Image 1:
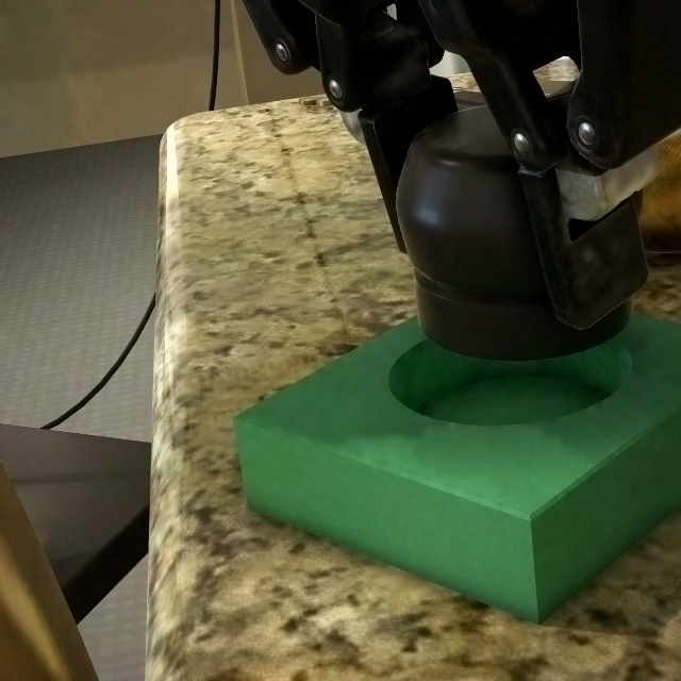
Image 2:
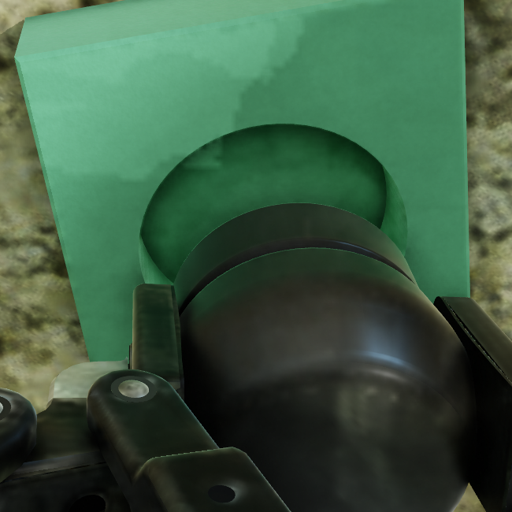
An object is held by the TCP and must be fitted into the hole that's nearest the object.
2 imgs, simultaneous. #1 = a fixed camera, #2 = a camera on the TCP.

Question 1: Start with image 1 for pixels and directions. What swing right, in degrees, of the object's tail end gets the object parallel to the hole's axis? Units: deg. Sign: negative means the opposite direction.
-1
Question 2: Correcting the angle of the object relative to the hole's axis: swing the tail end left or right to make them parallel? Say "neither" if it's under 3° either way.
neither
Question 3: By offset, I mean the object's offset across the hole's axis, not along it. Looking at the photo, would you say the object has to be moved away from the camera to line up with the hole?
No
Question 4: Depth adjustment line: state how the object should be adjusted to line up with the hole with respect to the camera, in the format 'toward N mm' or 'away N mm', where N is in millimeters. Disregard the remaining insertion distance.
toward 7.2 mm
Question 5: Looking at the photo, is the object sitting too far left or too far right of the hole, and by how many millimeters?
Too far right, 4.5 mm
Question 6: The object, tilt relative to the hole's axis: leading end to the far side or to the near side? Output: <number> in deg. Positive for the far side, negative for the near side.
1
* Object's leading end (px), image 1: (524, 315)
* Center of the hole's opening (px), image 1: (508, 367)
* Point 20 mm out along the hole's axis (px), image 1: (501, 284)
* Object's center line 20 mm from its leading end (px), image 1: (520, 231)
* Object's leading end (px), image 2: (290, 307)
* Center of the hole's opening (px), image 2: (273, 246)
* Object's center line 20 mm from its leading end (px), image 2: (307, 377)
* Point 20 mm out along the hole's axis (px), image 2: (290, 307)
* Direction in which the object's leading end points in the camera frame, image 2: [0.01, -0.43, 0.90]
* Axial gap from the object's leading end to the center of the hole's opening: 9.1 mm
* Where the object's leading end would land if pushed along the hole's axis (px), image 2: (282, 280)
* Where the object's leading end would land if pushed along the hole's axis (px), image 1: (527, 352)
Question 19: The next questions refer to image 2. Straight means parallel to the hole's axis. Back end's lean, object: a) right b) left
b
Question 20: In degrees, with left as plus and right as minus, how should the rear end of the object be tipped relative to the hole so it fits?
-2°
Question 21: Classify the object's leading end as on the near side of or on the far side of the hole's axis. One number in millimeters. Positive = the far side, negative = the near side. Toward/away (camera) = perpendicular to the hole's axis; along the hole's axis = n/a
8.5
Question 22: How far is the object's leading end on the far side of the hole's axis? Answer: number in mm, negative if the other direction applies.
8.5
